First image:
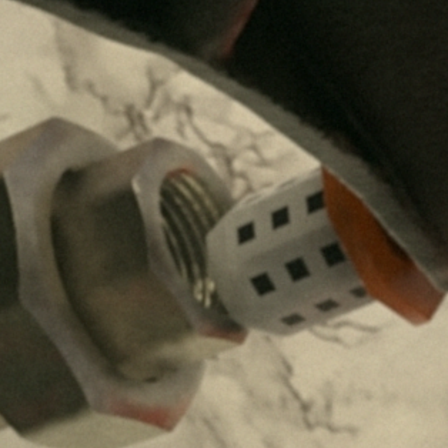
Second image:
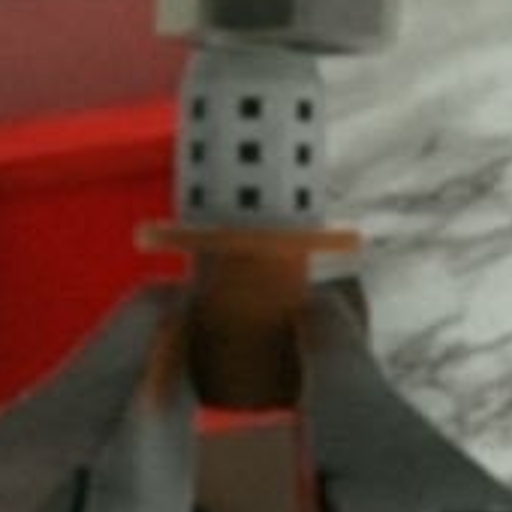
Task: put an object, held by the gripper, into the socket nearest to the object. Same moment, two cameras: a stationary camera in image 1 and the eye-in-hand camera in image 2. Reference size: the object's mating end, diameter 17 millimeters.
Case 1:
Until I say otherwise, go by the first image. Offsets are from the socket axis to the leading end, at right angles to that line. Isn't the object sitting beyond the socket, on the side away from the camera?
Yes
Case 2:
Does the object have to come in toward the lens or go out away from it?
in
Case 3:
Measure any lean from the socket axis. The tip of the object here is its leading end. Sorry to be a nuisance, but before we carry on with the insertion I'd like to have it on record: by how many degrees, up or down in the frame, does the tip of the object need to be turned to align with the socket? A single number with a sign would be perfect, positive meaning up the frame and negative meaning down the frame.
+3°
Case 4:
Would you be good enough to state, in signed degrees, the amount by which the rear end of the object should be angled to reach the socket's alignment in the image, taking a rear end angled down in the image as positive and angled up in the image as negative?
+3°
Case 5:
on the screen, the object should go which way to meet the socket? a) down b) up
b
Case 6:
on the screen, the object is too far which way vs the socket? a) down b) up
a
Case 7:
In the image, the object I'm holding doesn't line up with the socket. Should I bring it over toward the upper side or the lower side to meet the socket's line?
upper
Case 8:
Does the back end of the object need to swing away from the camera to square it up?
Yes
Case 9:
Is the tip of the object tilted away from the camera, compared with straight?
Yes
